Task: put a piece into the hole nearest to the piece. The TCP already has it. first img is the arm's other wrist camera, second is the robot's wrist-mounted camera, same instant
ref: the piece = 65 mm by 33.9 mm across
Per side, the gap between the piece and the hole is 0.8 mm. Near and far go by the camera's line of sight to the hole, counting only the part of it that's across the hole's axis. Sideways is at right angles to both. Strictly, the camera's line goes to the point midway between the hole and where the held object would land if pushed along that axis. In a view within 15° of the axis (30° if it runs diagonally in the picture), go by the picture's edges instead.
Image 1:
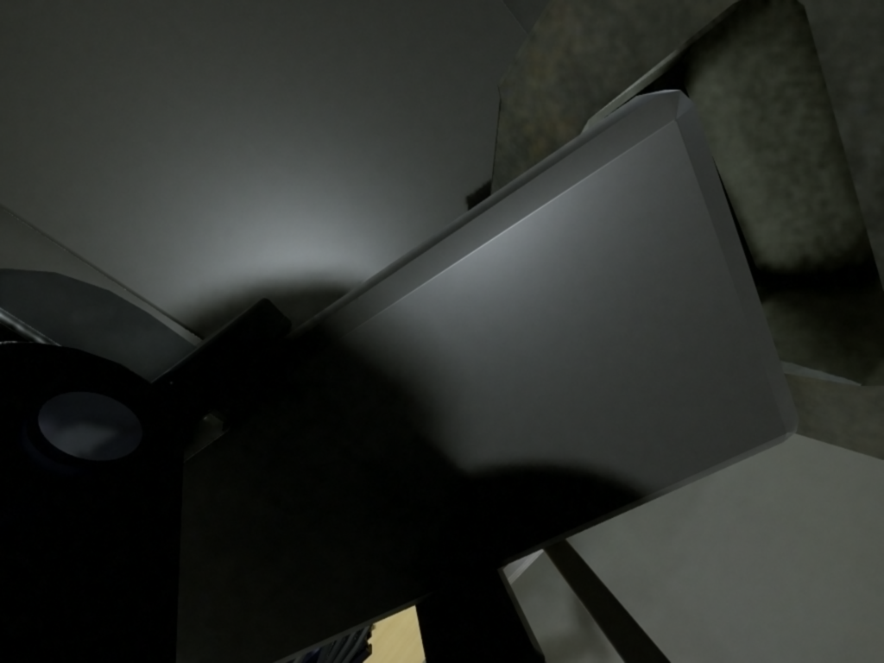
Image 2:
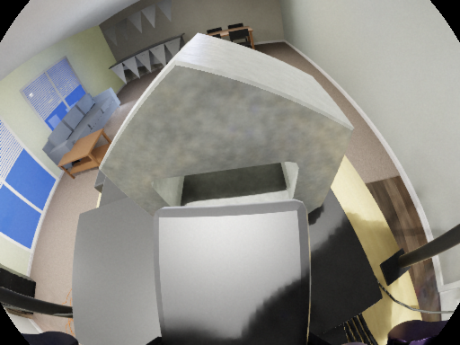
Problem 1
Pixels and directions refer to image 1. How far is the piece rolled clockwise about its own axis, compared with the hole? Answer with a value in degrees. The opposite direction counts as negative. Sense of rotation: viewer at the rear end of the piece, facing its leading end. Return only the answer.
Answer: +1
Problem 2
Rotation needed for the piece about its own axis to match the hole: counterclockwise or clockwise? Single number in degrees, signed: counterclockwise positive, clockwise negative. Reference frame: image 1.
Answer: +1
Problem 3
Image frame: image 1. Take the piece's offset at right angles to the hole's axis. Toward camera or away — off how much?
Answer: 2 mm away from the camera.
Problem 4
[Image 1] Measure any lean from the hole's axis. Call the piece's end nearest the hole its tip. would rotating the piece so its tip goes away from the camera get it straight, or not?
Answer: yes
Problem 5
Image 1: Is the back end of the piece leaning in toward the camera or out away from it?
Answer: away
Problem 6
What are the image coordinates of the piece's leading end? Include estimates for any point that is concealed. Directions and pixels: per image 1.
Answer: x=684, y=270
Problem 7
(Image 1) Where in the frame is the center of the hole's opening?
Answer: x=714, y=243
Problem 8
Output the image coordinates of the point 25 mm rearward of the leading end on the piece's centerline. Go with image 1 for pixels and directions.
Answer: x=570, y=334
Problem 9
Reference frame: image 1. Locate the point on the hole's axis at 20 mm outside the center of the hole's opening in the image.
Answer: x=646, y=305
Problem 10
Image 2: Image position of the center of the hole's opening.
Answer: x=226, y=193
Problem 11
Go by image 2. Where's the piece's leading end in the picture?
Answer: x=230, y=207
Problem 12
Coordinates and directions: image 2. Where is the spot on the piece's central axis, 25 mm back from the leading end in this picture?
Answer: x=232, y=261
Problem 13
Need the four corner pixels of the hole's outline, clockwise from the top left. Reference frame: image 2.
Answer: x=146, y=181, x=300, y=159, x=292, y=202, x=178, y=214
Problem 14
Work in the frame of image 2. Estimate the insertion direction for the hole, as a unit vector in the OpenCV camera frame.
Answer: [-0.02, -0.79, 0.61]
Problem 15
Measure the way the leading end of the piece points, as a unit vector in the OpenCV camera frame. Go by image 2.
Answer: [-0.04, -0.95, 0.31]
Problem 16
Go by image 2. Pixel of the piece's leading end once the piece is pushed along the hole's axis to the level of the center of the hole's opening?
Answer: x=229, y=195
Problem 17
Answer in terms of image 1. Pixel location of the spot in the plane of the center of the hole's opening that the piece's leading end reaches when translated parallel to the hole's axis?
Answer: x=705, y=250
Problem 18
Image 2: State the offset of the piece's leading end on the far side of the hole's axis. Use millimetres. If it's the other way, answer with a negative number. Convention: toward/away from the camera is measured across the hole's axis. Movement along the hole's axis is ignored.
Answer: +2
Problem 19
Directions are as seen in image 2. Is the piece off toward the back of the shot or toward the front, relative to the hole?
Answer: Toward the back
